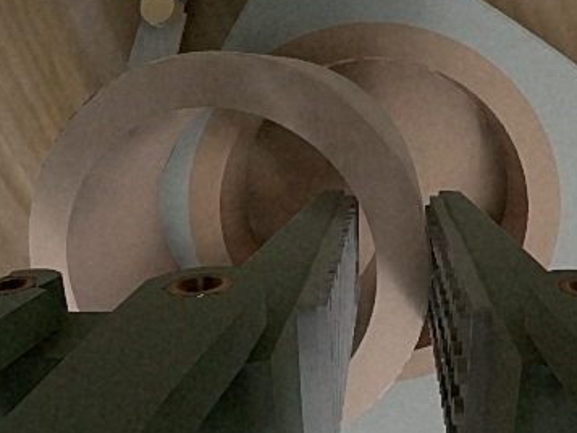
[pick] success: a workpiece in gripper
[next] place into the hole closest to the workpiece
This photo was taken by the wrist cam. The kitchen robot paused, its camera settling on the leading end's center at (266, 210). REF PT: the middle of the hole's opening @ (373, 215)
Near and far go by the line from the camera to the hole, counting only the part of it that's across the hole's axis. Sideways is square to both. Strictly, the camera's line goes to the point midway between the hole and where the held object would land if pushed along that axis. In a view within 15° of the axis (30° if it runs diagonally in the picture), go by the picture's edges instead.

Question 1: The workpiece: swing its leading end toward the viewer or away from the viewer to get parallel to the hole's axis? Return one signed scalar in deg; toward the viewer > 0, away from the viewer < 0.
0
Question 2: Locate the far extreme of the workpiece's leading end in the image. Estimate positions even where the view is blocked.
(216, 333)
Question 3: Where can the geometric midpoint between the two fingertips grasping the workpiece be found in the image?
(391, 247)
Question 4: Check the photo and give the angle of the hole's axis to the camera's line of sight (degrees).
14°
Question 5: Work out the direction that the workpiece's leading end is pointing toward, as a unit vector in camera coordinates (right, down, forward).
[0.03, -0.40, 0.92]
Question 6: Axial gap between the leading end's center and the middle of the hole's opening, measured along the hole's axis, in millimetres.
Hard to tell when looking along the axis: roughly 0 to 15 mm. A look from the side would help.
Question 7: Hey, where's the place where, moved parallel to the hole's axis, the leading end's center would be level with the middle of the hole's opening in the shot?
(268, 208)
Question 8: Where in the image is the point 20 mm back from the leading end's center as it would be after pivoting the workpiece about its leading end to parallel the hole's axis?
(249, 231)
